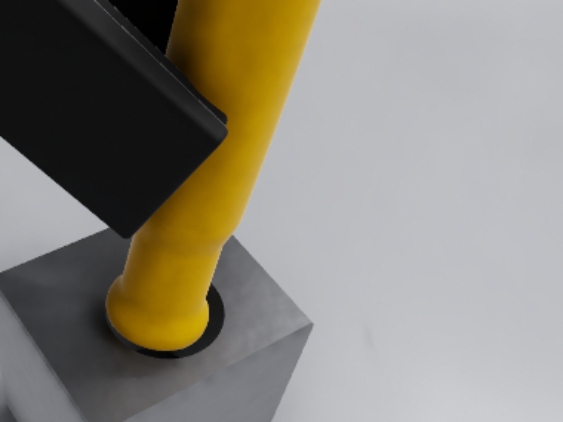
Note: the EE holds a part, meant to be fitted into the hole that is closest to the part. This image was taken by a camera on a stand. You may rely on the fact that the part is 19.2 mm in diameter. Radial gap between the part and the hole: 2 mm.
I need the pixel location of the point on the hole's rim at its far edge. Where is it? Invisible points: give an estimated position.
(171, 263)
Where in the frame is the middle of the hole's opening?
(164, 308)
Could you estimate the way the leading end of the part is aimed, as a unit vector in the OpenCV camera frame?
[-0.20, 0.68, 0.71]
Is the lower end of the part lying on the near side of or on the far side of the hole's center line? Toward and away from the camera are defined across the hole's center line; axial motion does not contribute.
near side
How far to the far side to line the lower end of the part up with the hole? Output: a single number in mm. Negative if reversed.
4
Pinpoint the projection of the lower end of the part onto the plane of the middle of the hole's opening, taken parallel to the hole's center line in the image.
(154, 323)
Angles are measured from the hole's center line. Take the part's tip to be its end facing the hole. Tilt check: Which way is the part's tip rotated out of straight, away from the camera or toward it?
The tip is rotated 9° toward the camera.
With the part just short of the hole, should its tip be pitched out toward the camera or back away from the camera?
Back away from the camera
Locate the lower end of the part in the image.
(155, 316)
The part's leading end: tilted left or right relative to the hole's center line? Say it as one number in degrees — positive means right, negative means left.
-6
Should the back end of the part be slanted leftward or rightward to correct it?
It should be slanted leftward.
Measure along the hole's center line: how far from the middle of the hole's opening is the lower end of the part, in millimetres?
2 mm
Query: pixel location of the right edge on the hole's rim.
(224, 317)
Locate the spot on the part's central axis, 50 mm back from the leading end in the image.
(228, 69)
